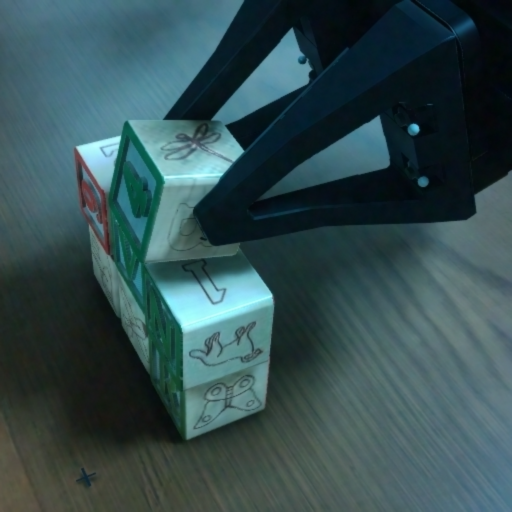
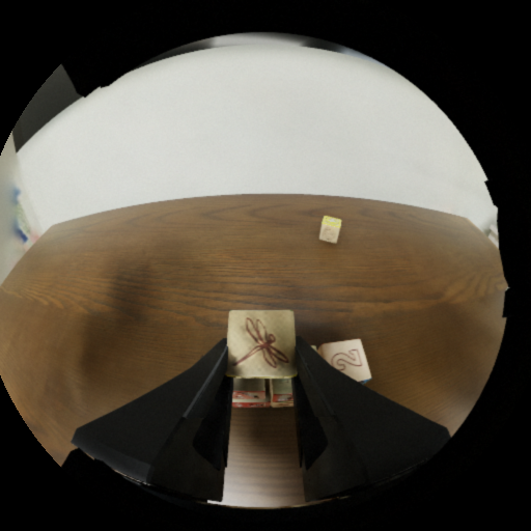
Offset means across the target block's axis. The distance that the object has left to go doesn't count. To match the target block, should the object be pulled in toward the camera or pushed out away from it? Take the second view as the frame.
Pulled in
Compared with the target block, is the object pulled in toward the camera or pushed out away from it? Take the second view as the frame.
Pushed out
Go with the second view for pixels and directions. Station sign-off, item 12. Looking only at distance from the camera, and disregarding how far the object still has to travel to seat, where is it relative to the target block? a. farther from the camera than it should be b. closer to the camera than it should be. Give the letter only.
a
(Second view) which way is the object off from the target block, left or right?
right
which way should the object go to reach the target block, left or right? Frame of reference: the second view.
left
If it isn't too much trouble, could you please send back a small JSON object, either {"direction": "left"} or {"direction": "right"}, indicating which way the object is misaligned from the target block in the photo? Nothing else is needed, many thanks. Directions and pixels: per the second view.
{"direction": "right"}
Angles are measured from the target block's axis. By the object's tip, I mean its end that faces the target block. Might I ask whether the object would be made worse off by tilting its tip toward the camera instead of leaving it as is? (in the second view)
No
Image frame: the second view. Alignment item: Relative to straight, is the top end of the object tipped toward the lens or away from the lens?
The top end is tipped 13° toward the lens.
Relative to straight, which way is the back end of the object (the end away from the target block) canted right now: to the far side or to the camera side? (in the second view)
Camera side
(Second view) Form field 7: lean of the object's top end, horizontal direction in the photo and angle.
Left, 4°
